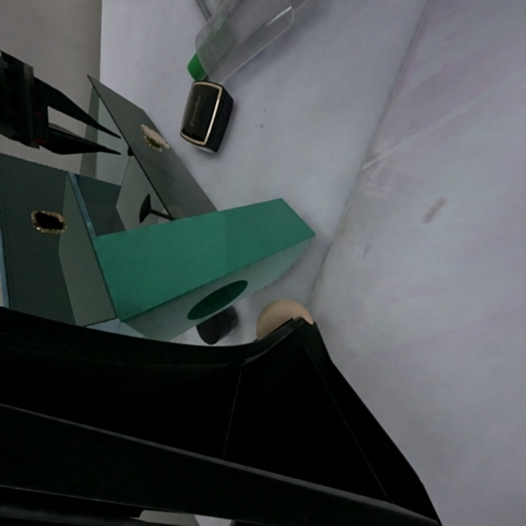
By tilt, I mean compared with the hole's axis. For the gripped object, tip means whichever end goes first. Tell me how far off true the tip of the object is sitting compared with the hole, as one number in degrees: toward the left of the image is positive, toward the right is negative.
-2°
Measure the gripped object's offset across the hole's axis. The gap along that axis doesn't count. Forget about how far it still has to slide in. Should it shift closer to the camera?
Yes
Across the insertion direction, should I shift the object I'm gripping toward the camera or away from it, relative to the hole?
I should shift it toward the camera.
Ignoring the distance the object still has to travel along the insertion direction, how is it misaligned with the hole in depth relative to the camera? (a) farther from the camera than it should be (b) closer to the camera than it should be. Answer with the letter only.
a
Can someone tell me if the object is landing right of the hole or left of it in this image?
It's landing right of it.
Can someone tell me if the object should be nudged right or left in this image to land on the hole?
It should be nudged left.
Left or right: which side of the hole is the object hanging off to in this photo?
right
